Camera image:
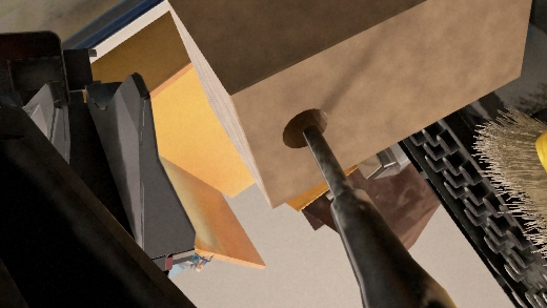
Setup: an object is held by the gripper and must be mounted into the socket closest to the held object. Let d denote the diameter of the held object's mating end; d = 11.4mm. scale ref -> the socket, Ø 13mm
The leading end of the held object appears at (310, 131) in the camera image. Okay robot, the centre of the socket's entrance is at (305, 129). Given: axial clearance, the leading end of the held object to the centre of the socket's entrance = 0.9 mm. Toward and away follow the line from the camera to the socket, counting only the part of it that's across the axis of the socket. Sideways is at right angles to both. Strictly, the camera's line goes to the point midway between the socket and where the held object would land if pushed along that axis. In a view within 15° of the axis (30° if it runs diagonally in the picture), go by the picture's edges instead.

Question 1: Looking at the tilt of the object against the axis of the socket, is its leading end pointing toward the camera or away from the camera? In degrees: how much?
1° toward
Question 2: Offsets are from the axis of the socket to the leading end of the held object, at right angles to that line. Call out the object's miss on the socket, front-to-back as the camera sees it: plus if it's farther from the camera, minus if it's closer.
+0.9 mm
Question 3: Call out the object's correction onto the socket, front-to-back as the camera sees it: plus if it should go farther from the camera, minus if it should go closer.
-0.9 mm
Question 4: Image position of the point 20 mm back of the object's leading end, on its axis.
(342, 191)
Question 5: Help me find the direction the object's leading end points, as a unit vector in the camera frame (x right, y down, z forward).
[-0.38, -0.71, 0.60]
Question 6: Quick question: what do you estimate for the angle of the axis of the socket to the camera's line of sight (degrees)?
51
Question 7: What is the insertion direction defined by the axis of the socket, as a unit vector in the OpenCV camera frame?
[-0.47, -0.63, 0.62]
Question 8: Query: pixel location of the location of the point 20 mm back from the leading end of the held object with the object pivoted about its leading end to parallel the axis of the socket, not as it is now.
(350, 185)
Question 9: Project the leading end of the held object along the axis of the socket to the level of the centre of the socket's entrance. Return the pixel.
(309, 129)
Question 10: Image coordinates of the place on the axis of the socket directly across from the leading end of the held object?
(307, 131)
